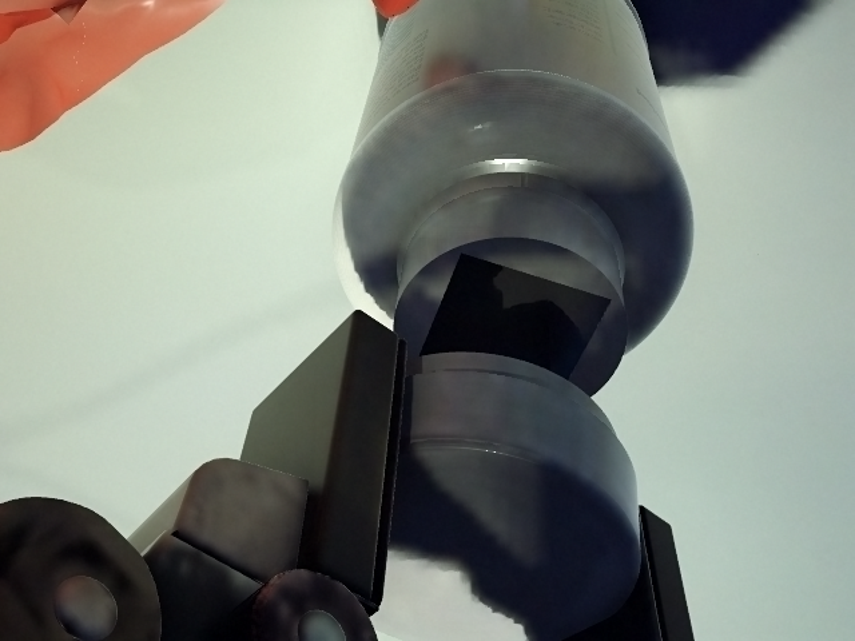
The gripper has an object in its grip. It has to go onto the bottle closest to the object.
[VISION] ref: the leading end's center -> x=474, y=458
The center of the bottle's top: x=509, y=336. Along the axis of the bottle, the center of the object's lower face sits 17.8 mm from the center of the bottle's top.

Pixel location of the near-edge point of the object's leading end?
x=475, y=352
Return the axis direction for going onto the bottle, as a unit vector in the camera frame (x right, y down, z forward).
[0.07, -0.60, 0.80]
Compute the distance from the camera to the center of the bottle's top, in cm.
13.5 cm
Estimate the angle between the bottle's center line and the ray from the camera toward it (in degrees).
38 deg
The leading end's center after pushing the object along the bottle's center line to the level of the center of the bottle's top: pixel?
x=478, y=368
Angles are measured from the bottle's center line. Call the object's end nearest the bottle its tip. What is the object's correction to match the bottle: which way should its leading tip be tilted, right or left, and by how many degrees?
Left, 3 degrees
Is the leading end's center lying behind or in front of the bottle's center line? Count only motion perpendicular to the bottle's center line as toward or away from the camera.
behind
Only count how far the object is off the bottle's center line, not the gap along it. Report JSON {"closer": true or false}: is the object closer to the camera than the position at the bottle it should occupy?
{"closer": false}
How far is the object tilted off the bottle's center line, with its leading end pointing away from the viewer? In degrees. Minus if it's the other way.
-4
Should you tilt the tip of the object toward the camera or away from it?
away
